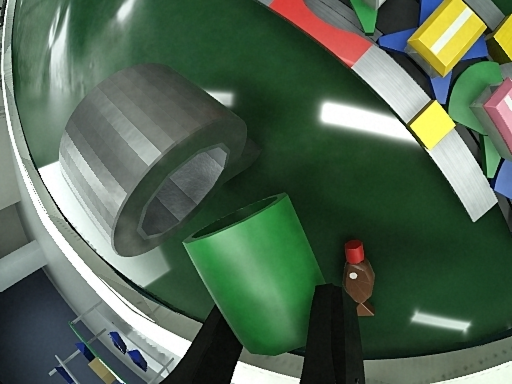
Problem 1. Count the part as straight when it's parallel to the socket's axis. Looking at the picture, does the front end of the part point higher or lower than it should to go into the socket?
higher
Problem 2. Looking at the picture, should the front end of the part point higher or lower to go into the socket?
lower
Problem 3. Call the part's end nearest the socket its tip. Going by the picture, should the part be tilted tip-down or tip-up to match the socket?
tip-down
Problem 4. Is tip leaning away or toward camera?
toward
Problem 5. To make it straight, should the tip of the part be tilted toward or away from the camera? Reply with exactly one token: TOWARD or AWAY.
AWAY
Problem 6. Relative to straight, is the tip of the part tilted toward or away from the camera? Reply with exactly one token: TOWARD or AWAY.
TOWARD
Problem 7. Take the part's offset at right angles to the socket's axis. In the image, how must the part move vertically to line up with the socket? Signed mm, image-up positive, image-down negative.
-6.7 mm
